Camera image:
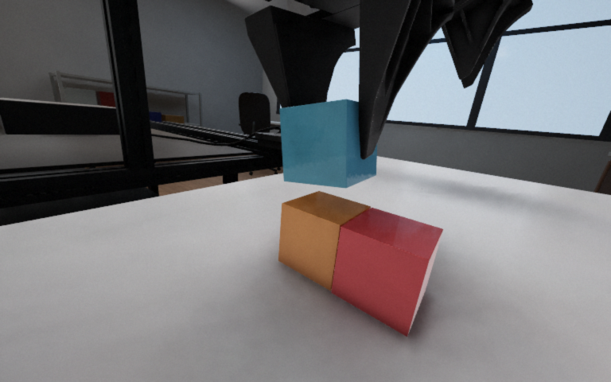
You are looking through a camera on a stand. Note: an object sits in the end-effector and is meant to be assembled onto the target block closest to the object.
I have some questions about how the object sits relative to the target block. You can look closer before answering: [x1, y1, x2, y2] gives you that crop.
[250, 70, 430, 250]
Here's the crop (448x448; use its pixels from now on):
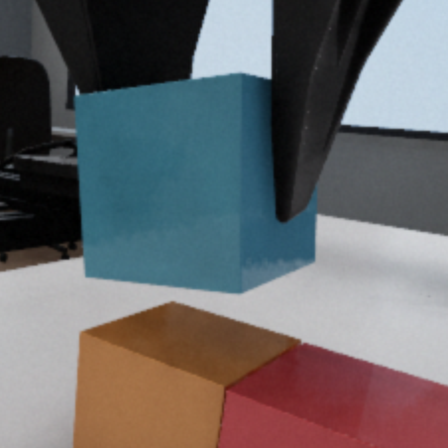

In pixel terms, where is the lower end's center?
(203, 270)

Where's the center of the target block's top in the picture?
(194, 335)

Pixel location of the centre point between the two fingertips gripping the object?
(201, 212)

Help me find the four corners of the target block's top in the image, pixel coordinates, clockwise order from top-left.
(77, 330), (172, 300), (303, 339), (225, 387)

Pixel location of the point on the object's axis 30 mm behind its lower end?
(201, 138)

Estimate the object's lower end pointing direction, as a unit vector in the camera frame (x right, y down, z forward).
[0.04, 0.97, 0.23]

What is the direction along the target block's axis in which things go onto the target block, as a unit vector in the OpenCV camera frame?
[-0.09, 0.95, 0.30]

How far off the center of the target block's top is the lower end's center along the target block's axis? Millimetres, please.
16.6 mm

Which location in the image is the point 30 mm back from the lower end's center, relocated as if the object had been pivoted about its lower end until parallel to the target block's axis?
(219, 139)

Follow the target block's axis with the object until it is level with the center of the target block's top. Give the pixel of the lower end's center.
(194, 335)

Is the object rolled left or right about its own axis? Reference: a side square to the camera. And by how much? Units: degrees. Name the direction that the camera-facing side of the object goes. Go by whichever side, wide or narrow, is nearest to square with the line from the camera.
left, 30.5°

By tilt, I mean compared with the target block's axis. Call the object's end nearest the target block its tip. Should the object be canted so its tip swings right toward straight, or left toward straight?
Left

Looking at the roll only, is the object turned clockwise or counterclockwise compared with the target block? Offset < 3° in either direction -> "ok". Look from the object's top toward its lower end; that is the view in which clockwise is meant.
ok

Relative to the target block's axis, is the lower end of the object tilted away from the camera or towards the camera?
towards

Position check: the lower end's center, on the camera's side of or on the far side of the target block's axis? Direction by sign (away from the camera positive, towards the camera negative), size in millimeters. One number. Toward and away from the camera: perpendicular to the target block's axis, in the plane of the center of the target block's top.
0.1
